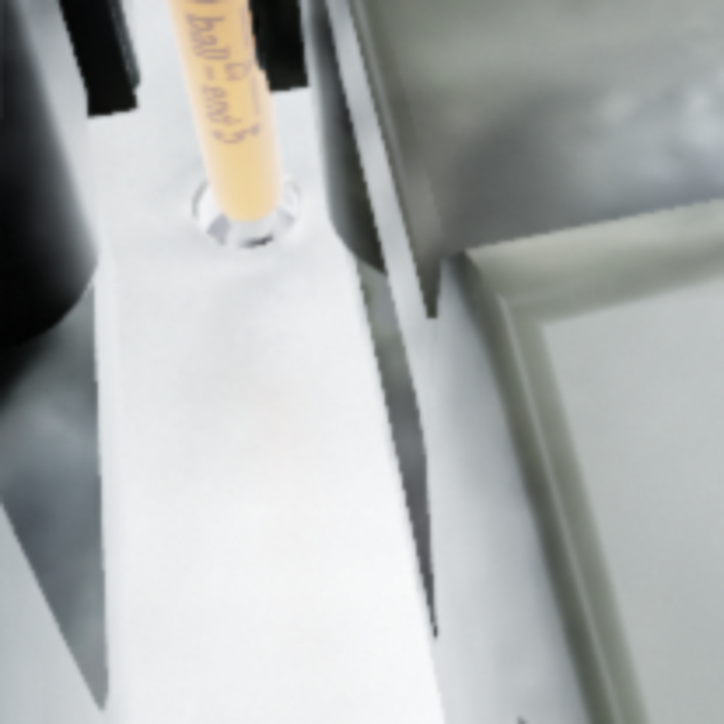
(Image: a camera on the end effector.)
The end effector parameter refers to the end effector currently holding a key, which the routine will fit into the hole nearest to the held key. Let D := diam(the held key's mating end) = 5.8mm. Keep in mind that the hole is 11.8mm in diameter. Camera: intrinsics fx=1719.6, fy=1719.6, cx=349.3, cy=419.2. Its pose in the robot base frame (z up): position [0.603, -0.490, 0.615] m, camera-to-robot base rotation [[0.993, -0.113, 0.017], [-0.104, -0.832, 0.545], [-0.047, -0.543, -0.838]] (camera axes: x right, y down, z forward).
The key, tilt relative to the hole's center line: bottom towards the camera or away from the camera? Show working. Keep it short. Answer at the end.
If it were straight, the key would be seen about 40° from end-on
It's seen about 19° from end-on
Its rear end leans 40 - 19 = 21° towards the camera, so its bottom points away from the camera
Answer: away
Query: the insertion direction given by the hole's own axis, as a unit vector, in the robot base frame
[0.00, 0.00, -1.00]
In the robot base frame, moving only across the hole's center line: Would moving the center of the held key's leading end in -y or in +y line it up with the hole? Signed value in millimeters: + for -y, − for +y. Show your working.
Move right ≈ -0.4 mm, along [1.00, 0.04, 0.00]
Move away from the camera ≈ 7.4 mm, along [-0.04, 1.00, 0.00]
y: -0.4 × 0.04 + 7.4 × 1.0 = 7.4 mm
Answer: -7.4
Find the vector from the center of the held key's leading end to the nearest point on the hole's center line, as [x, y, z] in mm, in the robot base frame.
[-0.7, 7.4, 0.0]
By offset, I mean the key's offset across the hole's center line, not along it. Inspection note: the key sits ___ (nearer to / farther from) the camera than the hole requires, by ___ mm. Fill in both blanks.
Nearer to, 7.4 mm
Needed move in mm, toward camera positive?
-7.4 mm
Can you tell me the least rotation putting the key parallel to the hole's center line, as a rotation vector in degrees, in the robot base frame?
[-21, 0, 0]
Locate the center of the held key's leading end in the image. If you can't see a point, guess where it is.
(253, 221)
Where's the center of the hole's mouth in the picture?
(247, 204)
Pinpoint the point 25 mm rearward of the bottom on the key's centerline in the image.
(238, 140)
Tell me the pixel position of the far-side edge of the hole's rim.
(241, 166)
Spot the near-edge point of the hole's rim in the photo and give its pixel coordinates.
(253, 244)
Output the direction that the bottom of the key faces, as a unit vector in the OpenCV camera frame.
[0.00, 0.21, 0.98]
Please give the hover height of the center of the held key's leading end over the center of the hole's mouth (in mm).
5.6
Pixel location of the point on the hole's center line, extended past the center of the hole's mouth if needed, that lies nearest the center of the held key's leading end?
(242, 173)
